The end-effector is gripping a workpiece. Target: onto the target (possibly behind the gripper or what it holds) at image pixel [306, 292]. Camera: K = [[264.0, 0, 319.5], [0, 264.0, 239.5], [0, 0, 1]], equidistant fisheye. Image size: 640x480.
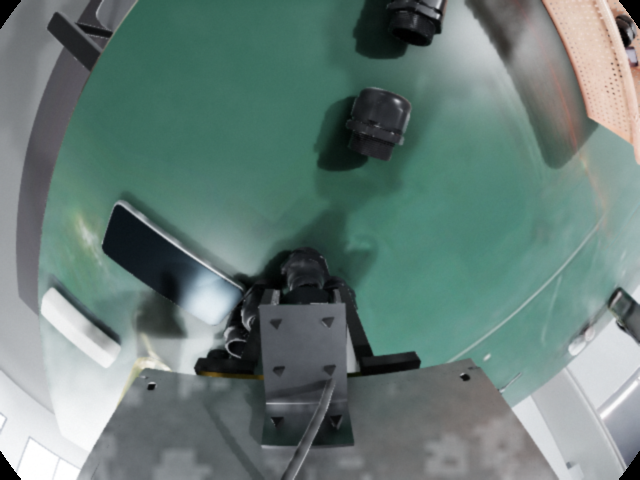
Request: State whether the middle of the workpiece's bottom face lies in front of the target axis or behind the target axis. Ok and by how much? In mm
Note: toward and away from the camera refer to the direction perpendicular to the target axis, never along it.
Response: In front, 5 mm
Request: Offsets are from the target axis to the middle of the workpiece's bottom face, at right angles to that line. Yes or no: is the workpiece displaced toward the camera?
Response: Yes
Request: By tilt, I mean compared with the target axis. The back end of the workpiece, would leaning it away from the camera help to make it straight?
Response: No
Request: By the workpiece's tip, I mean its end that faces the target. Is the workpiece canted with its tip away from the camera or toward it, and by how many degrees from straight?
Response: Tip toward the camera, 6°
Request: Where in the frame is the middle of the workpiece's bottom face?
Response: x=306, y=304
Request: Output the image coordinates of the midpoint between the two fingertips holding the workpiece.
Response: x=306, y=306
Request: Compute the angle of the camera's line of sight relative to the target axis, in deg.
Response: 40 deg
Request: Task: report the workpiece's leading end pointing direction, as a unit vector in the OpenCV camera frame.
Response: [-0.07, -0.57, 0.82]
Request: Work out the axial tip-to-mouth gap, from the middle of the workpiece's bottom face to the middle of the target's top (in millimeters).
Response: 20 mm
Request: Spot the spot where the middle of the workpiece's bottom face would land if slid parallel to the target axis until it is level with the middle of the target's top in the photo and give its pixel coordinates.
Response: x=305, y=287
